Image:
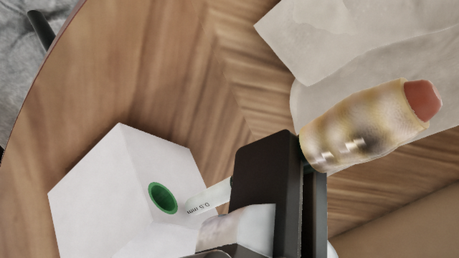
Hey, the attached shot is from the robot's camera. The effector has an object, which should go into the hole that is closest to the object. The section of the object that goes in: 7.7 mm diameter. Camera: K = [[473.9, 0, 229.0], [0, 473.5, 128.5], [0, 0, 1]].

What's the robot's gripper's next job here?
Swing the object's tail end 11° up in the image and 16° farther from the camera, pivoting on its leading end. Move the object 9 mm up in the image and 7 mm closer to the camera. Then push it straight in.
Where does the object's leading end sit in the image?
(189, 207)
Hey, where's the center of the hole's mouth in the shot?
(163, 197)
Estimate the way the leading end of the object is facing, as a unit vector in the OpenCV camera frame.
[-0.71, 0.41, 0.57]
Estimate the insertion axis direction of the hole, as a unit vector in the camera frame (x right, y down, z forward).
[-0.71, 0.63, 0.33]
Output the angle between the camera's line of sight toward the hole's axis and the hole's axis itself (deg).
60°
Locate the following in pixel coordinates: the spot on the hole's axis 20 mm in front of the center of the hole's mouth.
(203, 162)
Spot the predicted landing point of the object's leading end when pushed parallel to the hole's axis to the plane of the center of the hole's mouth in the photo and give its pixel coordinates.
(186, 210)
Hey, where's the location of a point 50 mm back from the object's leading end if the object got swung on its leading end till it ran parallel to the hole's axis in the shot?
(297, 117)
